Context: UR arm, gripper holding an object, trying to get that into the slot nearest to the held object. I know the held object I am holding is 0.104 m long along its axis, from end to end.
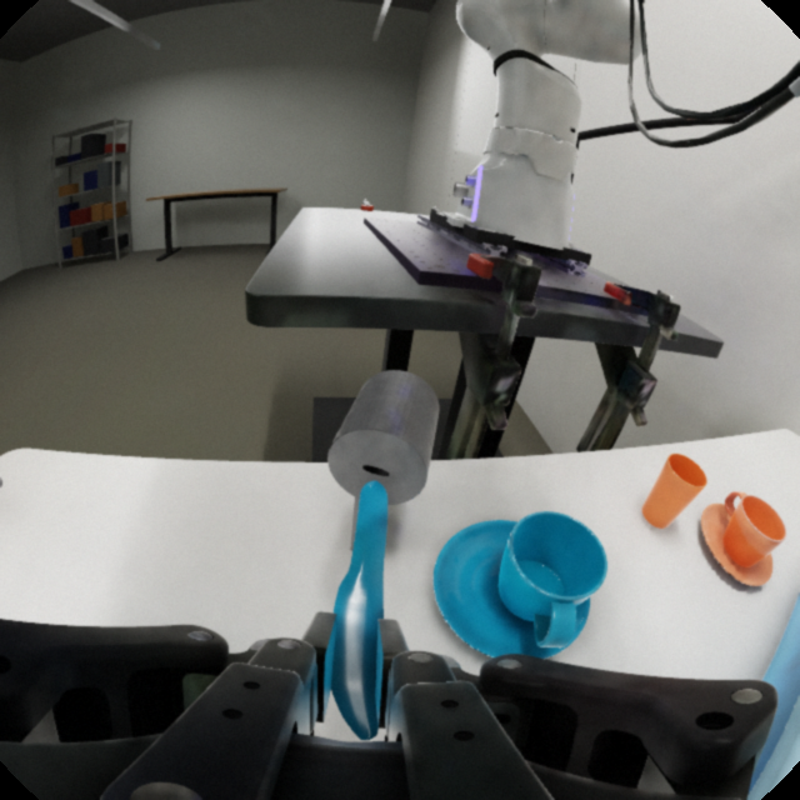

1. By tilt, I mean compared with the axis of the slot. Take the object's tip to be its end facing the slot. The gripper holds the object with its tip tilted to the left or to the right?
The tip is tilted to the left.
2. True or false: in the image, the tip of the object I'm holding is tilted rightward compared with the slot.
False
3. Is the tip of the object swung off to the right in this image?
No.
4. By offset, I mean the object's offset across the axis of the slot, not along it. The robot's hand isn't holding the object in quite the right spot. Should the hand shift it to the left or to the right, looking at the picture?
It should shift it to the left.
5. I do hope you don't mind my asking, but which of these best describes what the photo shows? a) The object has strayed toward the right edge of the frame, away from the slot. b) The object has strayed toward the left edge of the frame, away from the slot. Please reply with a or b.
a
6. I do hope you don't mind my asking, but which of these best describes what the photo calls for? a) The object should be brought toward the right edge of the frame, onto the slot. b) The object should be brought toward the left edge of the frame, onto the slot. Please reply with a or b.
b
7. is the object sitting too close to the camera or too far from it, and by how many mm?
too close to the camera, 4 mm
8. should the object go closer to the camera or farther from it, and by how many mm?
farther from the camera, 4 mm
